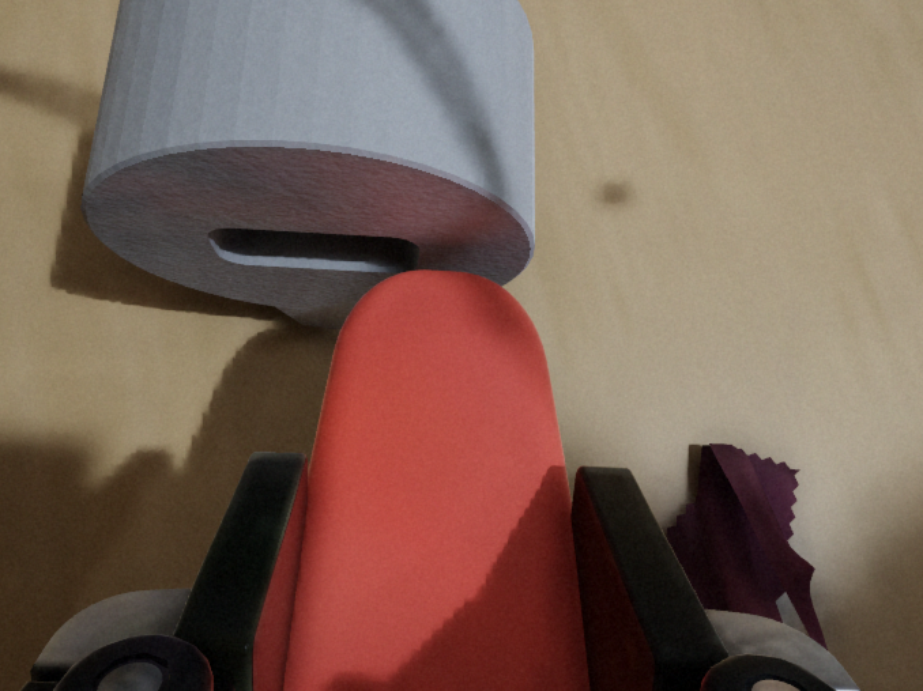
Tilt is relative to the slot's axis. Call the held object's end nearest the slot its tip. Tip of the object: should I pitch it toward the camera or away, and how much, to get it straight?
Toward, 22°

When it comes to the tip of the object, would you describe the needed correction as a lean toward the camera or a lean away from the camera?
Toward

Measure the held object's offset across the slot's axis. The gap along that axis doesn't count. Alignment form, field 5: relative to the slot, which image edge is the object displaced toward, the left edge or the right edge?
Right edge

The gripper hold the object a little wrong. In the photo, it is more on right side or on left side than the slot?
Right side

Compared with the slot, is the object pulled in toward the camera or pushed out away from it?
Pulled in

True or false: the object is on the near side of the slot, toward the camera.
True
